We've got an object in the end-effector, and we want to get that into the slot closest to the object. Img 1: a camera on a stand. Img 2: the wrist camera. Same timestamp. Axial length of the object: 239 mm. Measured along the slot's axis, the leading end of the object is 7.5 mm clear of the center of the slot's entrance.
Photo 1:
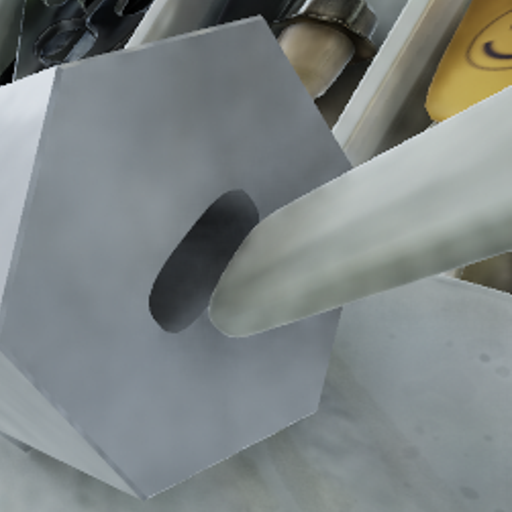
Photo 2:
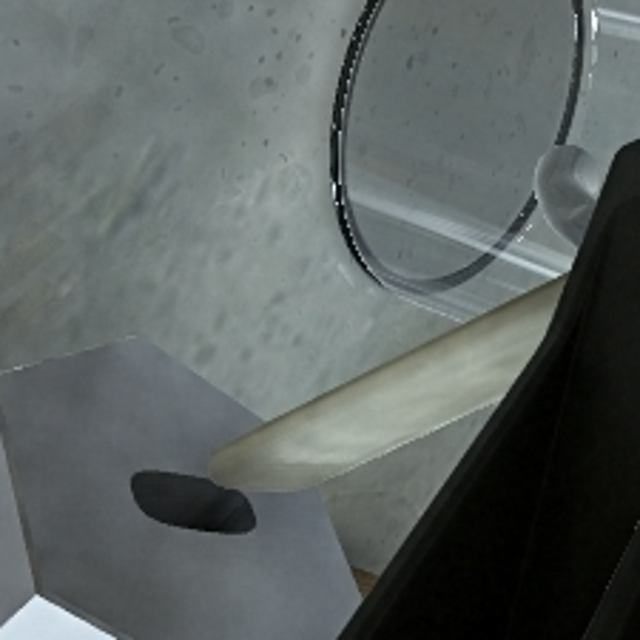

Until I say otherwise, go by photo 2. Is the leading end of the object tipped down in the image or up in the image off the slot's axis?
up

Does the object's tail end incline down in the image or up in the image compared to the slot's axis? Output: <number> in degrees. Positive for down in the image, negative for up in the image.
11

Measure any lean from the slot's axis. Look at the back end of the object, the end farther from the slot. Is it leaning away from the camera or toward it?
Toward it

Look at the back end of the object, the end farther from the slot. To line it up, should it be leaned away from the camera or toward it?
Away

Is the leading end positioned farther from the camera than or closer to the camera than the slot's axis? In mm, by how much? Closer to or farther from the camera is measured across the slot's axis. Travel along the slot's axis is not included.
2.3 mm farther

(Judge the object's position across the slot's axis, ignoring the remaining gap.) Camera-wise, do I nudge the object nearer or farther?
nearer
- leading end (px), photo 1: [241, 280]
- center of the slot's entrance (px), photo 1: [205, 260]
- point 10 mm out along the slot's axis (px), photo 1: [279, 263]
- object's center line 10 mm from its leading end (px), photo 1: [312, 249]
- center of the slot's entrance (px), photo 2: [196, 502]
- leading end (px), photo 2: [252, 474]
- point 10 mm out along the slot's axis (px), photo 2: [246, 456]
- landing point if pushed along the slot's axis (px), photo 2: [215, 508]
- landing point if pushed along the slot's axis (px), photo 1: [188, 276]

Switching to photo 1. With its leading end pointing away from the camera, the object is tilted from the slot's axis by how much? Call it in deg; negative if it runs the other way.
11

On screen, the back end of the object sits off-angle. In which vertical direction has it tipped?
Up

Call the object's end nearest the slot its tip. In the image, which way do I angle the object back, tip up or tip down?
Tip up
